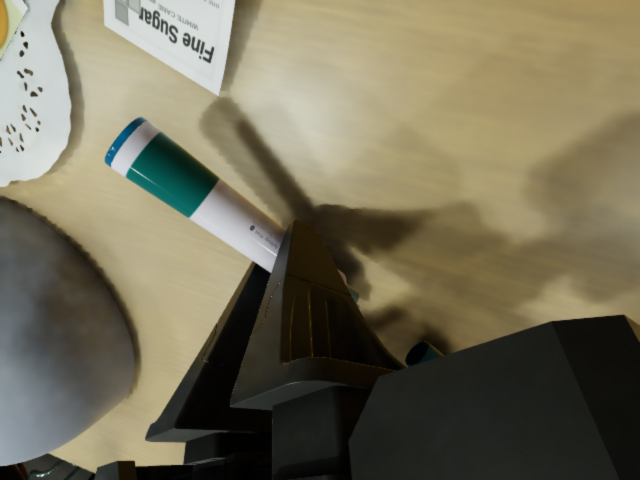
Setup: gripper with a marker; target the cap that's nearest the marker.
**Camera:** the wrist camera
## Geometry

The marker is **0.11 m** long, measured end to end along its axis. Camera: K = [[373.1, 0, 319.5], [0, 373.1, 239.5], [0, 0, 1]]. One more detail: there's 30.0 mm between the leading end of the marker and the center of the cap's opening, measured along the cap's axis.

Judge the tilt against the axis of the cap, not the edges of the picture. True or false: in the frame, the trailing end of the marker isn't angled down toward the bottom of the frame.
False
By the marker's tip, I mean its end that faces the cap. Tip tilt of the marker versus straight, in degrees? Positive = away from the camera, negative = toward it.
+14°
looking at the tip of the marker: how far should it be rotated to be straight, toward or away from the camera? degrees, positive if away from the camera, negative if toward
-14°
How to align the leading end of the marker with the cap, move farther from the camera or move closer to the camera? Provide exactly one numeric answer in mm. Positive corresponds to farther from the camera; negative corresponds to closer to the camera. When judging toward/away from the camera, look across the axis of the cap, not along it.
-5
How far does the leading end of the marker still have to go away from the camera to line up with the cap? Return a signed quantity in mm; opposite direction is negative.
-5
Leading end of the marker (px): [358, 309]
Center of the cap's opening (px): [416, 353]
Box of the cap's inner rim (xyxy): [405, 342, 427, 365]
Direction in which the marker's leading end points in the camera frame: [0.74, 0.58, 0.34]
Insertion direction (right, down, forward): [0.72, 0.69, 0.10]
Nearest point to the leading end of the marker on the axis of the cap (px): [367, 306]
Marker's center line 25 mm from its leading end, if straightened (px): [317, 270]
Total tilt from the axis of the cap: 15°
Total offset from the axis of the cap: 6 mm
